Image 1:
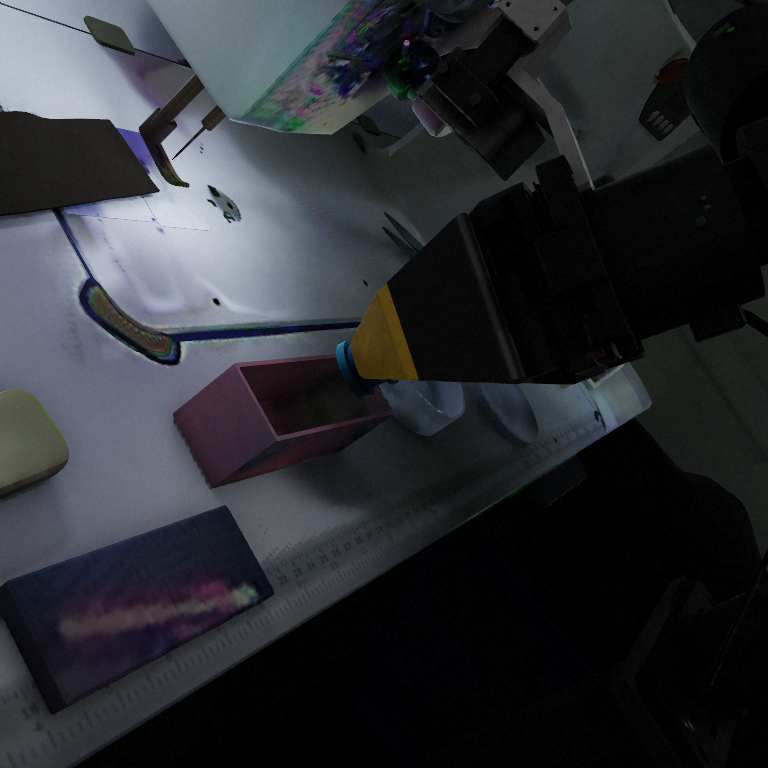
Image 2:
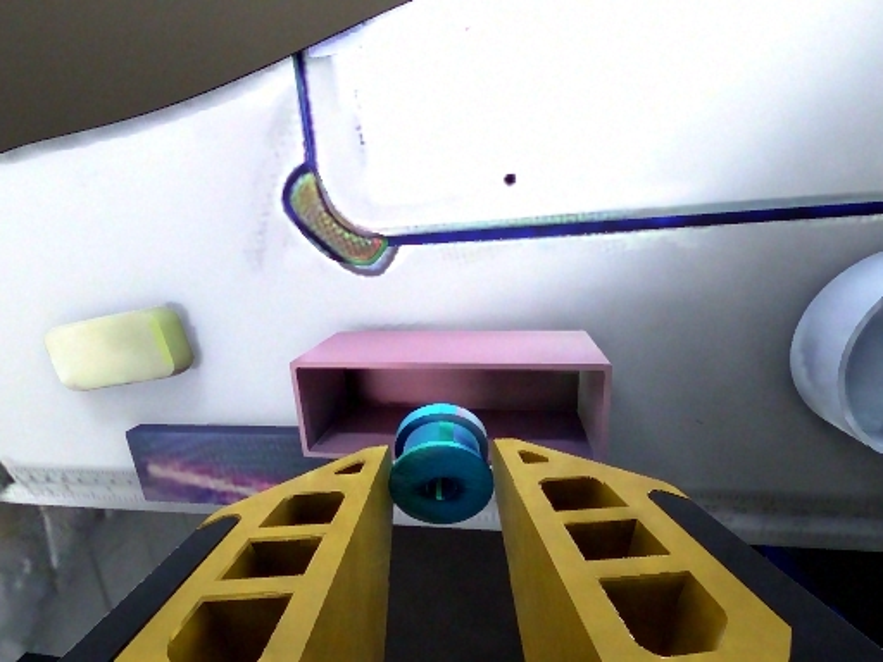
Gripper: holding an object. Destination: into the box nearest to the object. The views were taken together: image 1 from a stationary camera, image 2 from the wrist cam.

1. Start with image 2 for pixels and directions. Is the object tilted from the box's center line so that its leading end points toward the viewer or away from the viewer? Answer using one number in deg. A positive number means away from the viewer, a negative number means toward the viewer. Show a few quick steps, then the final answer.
Leading end at (441, 442)
10 mm back along its center line: (441, 470)
If it were straight, that would be at (435, 464)
The difference has a component of 3.9 px away from the viewer
At about 3.63 px/mm, that's 3.9 / 3.63 = 1.1 mm
Its back end leans asin(1.1 / 10) = 6° that way, so its leading end points toward the viewer
Answer: -6

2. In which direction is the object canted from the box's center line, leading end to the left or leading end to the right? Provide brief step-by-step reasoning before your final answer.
Leading end at (441, 442)
10 mm back along its center line: (441, 470)
If it were straight, that would be at (435, 464)
The difference has a component of 7.5 px to the right
At about 4.25 px/mm, that's 7.5 / 4.25 = 1.8 mm
Its back end leans asin(1.8 / 10) = 10° that way, so its leading end points to the left
Answer: Left

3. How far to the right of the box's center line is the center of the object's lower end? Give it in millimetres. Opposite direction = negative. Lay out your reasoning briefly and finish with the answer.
Leading end at (441, 442), box at (442, 415)
Gap along the axis ≈ 14.9 mm
Pushed straight in, it lands at (449, 415)
Its miss has a component of 6.7 px to the right
Scale that way ≈ 3.37 px/mm
Offset = 6.7 / 3.37 = 2.0 mm
Answer: 2.0
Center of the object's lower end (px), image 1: (352, 371)
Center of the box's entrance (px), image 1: (322, 391)
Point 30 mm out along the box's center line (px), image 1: (377, 350)
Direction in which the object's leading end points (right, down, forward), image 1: [-0.86, 0.40, 0.33]
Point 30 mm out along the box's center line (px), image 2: (422, 477)
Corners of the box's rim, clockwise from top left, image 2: (294, 366), (605, 369), (599, 466), (307, 452)
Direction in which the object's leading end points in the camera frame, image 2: [0.01, -0.40, 0.91]
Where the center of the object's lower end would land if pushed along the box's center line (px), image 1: (325, 390)
